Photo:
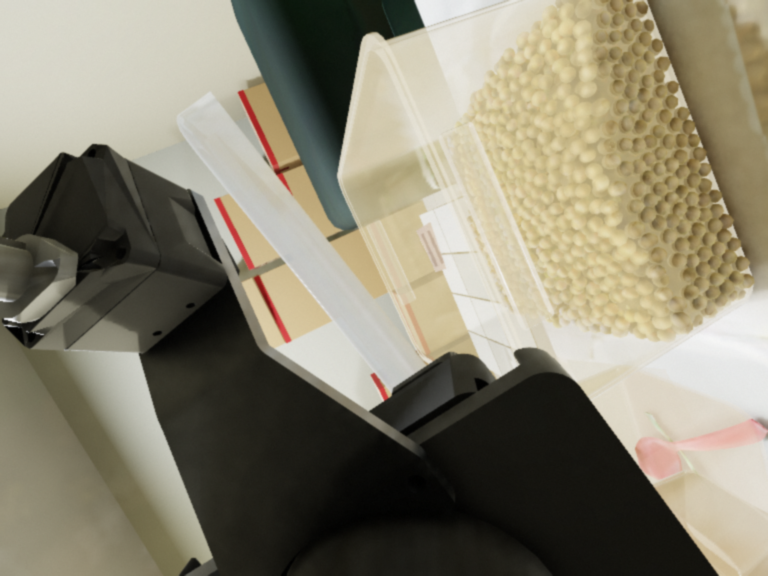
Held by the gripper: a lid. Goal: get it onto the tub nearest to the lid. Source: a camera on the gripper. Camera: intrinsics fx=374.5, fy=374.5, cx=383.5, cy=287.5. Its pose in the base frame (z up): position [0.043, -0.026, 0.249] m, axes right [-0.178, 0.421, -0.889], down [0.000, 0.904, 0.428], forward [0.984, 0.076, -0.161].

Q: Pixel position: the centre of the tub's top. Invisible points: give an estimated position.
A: (404, 262)

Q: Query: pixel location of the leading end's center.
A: (359, 281)

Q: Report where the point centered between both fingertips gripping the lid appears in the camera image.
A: (429, 399)

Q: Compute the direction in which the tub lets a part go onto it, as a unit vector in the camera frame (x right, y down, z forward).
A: [0.89, -0.43, 0.16]

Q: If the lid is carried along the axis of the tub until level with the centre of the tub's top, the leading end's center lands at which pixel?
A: (403, 259)

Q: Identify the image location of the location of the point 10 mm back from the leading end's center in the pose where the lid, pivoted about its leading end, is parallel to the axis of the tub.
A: (347, 286)

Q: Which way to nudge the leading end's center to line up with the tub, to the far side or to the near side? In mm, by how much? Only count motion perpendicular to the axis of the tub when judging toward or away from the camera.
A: Hard to tell from this view: probably between 3 mm to the near side and 11 mm to the far side. I'd look again from closer, or from another side.

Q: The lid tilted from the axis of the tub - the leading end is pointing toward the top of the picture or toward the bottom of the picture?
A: Up

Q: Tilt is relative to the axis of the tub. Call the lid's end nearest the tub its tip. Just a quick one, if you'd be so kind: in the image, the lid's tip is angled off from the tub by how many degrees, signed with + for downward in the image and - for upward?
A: -13°

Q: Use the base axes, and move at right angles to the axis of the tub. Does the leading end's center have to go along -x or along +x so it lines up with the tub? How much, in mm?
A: Unclear from this view: probably between 5 mm -x and 9 mm +x. A closer look or another angle would help.

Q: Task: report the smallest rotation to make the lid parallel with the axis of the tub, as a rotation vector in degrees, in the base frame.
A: [13, -6, 0]

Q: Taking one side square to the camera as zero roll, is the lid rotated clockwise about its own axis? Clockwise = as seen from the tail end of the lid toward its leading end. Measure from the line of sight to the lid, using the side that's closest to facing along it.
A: Yes

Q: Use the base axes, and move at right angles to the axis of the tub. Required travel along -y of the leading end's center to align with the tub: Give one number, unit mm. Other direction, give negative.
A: -2

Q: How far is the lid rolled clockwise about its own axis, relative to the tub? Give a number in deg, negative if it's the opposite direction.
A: 1

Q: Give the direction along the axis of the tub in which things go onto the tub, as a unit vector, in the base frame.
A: [0.00, 0.00, -1.00]

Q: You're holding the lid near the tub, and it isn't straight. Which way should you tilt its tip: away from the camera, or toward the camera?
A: away

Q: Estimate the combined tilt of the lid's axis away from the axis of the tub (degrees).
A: 14
